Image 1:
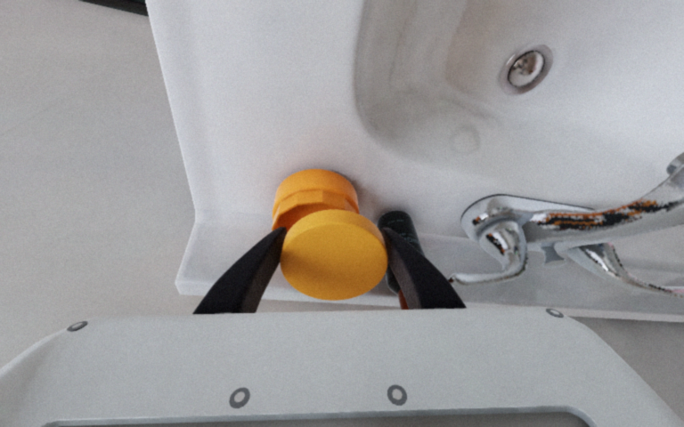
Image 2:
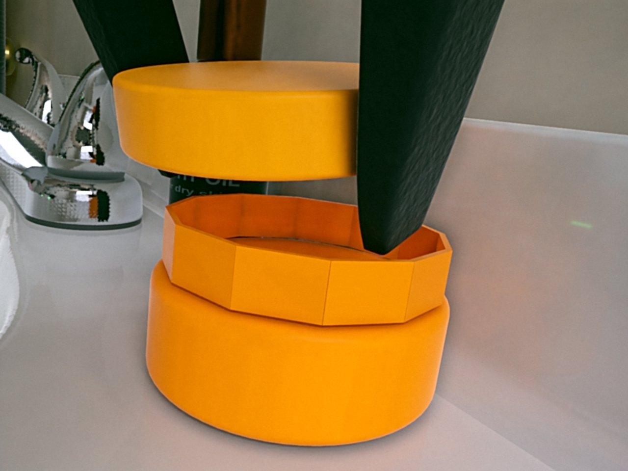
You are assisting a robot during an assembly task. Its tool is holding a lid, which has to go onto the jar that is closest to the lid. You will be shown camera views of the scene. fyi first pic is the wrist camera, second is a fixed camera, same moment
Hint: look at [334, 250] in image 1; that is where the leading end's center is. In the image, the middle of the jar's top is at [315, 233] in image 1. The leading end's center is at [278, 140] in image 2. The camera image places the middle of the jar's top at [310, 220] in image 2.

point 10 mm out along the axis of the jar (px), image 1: [315, 243]
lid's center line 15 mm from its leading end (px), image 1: [334, 265]
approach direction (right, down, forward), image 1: [-0.05, -0.71, 0.70]
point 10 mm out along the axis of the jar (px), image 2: [315, 178]
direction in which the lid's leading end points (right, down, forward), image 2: [-0.01, 0.93, 0.38]
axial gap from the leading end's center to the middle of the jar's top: 17 mm
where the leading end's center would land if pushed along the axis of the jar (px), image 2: [271, 207]
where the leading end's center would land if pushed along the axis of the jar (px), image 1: [333, 232]
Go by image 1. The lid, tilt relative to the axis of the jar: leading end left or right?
right
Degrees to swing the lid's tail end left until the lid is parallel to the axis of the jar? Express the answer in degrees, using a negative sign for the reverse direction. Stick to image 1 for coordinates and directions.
-2
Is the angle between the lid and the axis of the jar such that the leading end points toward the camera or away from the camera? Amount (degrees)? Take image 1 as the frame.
away, 11 degrees
